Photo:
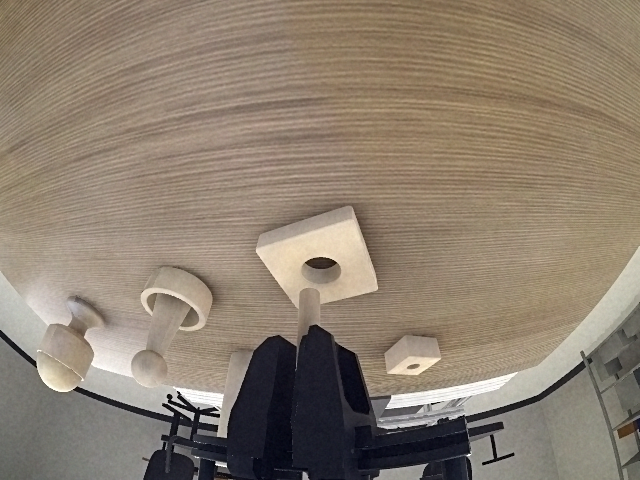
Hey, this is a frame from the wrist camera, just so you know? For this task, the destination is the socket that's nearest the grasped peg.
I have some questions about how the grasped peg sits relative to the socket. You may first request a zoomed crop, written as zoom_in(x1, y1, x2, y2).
zoom_in(250, 240, 350, 340)
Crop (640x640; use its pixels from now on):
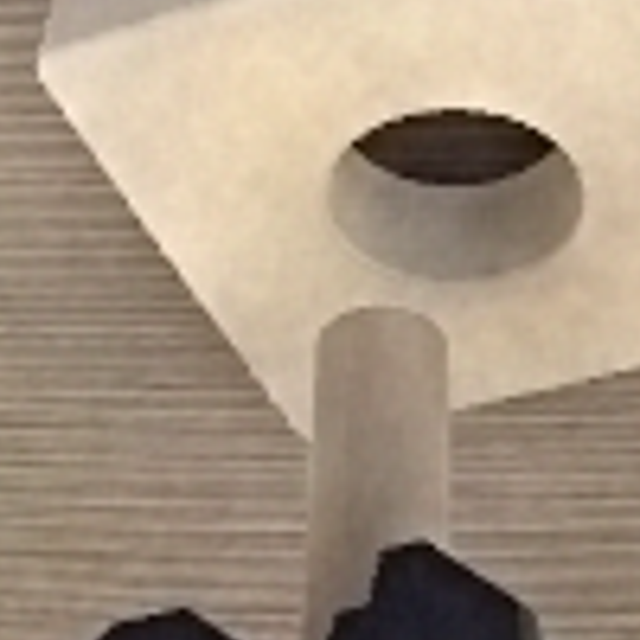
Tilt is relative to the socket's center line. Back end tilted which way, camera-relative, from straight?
Away from the camera.
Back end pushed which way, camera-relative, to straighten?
Toward the camera.
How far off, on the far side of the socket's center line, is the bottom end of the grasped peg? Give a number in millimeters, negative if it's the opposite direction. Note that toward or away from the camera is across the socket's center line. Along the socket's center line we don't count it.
4.7
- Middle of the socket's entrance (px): [454, 205]
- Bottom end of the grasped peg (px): [382, 339]
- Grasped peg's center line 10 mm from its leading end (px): [379, 465]
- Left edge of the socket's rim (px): [326, 202]
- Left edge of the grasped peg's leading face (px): [316, 338]
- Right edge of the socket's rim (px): [582, 208]
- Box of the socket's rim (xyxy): [327, 114, 582, 287]
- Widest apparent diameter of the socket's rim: 255 px
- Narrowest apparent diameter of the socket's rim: 173 px
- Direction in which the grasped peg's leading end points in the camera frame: [0.00, -0.70, 0.72]
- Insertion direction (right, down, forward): [0.01, -0.65, 0.76]
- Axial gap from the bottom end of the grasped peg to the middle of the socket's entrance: 8.2 mm
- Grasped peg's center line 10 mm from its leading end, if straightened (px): [377, 460]
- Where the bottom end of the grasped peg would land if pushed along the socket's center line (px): [386, 249]
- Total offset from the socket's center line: 6.6 mm
